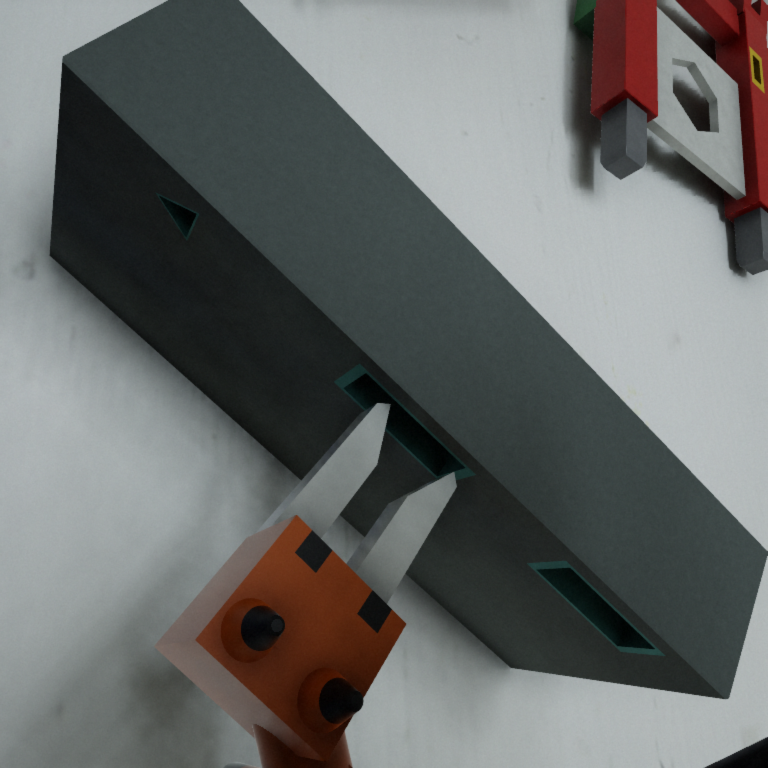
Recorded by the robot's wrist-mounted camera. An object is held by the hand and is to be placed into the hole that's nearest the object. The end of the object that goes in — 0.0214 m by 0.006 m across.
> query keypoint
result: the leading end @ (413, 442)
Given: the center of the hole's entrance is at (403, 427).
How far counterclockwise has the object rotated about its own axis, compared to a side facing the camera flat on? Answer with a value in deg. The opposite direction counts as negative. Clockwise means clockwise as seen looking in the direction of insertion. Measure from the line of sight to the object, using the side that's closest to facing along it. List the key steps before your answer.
Across its leading end, its midline runs from (376, 403) to (449, 481)
Square to the camera, that would run from (369, 410) to (457, 475)
So it's rolled about 17° clockwise
=> -17
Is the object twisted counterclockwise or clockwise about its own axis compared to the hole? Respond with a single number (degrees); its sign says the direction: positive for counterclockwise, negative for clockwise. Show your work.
Across its leading end, its midline runs from (376, 403) to (449, 481)
Matched to the hole, that would run from (375, 403) to (449, 481)
So it's rolled about 1° clockwise
=> -1
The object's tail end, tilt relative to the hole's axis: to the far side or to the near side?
Near side
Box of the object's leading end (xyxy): [367, 397, 459, 485]
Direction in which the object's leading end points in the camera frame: [0.50, -0.59, 0.63]
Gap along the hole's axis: 1.3 mm
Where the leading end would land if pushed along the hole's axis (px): (416, 437)
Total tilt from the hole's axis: 8°
